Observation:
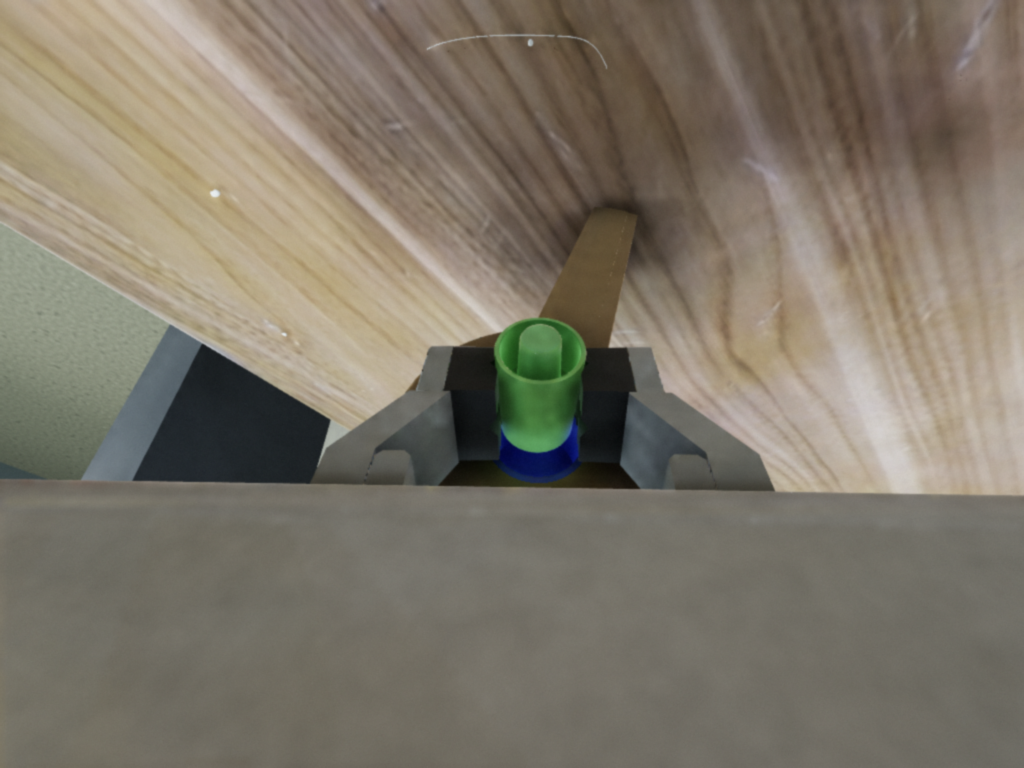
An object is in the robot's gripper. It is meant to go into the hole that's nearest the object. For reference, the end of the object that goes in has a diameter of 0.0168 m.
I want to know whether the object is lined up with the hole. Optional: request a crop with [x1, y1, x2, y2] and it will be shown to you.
[420, 270, 670, 520]
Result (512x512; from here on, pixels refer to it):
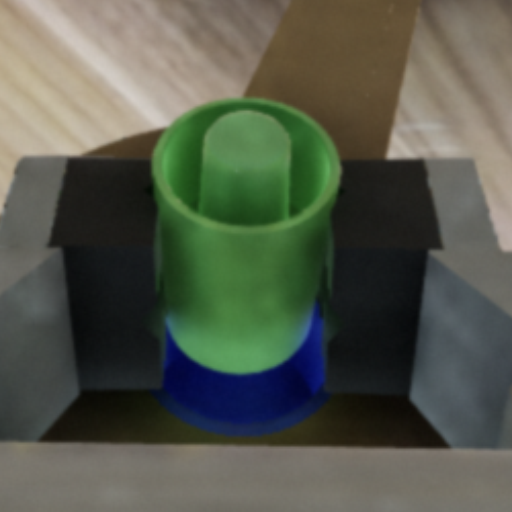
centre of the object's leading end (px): [238, 313]
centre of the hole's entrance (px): [239, 339]
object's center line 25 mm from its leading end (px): [246, 153]
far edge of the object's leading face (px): [243, 256]
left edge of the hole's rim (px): [146, 330]
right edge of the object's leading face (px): [311, 319]
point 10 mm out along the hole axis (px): [244, 286]
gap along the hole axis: 1.4 mm
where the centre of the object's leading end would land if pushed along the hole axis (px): [237, 320]
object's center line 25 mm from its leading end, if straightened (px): [252, 160]
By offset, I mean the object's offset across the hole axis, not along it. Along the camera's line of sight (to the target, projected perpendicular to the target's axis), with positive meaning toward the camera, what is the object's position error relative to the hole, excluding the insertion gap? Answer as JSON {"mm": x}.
{"mm": -2.4}
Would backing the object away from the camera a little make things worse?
Yes
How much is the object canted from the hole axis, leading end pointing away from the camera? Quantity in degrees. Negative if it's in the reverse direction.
-1.7
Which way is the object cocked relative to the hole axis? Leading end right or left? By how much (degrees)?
right, 1.3°
